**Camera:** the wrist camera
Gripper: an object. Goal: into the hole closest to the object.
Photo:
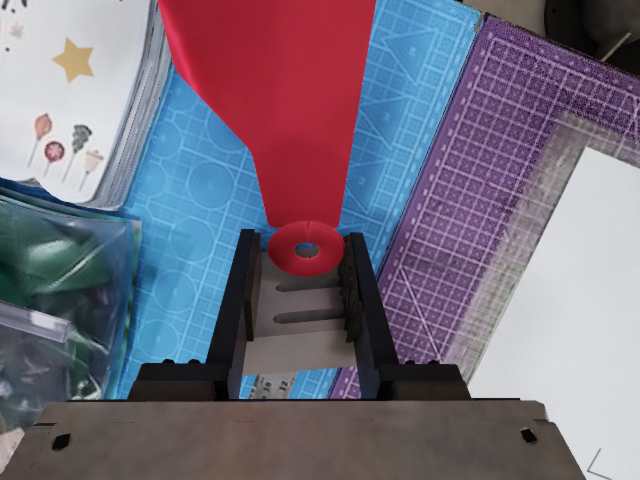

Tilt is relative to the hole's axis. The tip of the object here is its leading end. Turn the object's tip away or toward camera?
toward
